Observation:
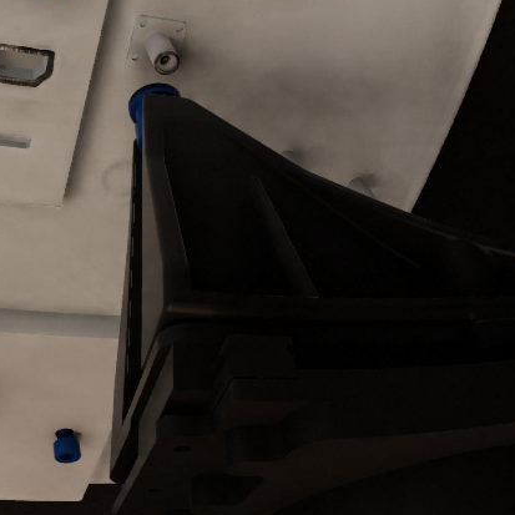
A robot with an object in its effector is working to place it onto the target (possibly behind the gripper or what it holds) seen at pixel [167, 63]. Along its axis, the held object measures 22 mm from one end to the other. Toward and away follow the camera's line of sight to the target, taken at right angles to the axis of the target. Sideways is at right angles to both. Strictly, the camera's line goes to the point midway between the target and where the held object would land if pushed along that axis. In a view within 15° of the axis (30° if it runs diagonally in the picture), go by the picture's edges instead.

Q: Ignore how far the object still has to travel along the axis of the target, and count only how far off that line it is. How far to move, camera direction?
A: 10 mm away from the camera.
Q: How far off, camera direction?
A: 10 mm too close to the camera.
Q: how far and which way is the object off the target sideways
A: 8 mm left
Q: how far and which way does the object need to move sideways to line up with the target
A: 8 mm right
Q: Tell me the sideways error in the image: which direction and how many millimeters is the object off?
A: Left, 8 mm
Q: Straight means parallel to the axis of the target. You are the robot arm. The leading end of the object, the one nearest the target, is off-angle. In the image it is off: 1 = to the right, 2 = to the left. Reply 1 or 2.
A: 1
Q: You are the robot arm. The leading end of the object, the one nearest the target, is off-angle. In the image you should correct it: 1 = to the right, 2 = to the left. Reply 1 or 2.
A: 2
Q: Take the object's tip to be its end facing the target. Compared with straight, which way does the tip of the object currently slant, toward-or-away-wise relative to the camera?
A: Toward the camera
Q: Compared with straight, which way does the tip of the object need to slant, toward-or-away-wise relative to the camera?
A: Away from the camera
